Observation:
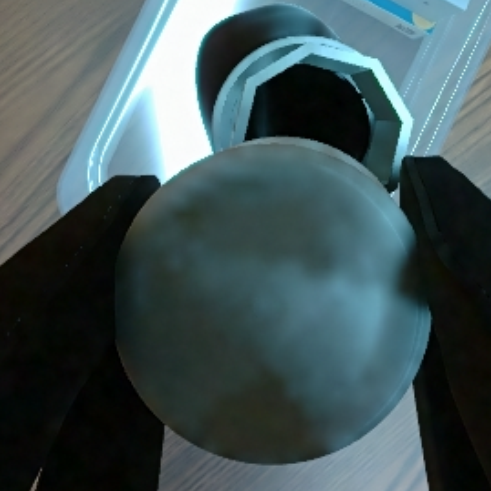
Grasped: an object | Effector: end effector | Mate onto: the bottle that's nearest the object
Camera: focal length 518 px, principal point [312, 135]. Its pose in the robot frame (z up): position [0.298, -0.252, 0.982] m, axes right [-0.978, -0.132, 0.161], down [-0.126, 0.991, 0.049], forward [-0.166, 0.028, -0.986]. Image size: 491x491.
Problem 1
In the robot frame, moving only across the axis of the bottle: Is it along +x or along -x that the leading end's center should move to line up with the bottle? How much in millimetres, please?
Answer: 4.1 mm -x

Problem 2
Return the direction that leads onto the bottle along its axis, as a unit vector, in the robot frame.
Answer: [0.00, 0.00, -1.00]

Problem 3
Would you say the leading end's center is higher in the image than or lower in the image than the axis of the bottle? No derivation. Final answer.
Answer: Lower

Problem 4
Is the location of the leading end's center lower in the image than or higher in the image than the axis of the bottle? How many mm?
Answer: 14.6 mm lower

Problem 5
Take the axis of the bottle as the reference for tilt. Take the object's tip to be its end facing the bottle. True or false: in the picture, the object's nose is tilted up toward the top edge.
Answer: False

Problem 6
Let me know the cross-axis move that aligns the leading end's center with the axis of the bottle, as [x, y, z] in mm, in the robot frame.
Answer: [-4.1, -15.3, 0.0]

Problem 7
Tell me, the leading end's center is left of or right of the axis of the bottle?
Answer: Left

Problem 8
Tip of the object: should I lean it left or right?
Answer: Left.

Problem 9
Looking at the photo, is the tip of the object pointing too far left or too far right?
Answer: It's pointing too far right.
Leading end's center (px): [282, 262]
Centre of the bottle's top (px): [324, 135]
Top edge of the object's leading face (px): [282, 136]
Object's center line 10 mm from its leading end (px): [275, 288]
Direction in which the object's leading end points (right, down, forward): [0.02, -0.01, 1.00]
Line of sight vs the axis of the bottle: 11 degrees

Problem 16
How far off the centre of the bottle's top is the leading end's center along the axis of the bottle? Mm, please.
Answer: Can't tell exactly when looking along the axis: probably 2 to 13 mm. A side view would help.
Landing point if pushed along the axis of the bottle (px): [277, 248]
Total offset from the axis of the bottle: 15.9 mm
